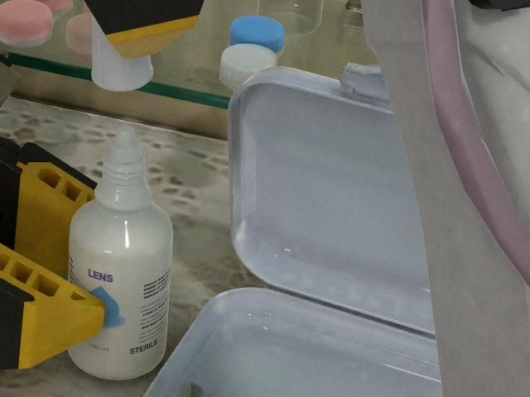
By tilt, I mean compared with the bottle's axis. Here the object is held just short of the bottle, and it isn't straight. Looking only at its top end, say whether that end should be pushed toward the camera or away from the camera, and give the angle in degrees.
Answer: Away from the camera, 3°
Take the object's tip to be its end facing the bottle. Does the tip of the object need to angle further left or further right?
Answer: Further left
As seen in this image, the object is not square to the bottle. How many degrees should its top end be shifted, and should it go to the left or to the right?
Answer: 5 degrees, to the right
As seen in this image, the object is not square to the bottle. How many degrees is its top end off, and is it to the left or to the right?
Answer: 5 degrees, to the left
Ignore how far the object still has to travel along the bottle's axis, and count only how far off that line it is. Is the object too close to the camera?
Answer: Yes.
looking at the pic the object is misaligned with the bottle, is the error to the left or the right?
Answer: to the left
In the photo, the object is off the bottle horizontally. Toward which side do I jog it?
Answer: The right side
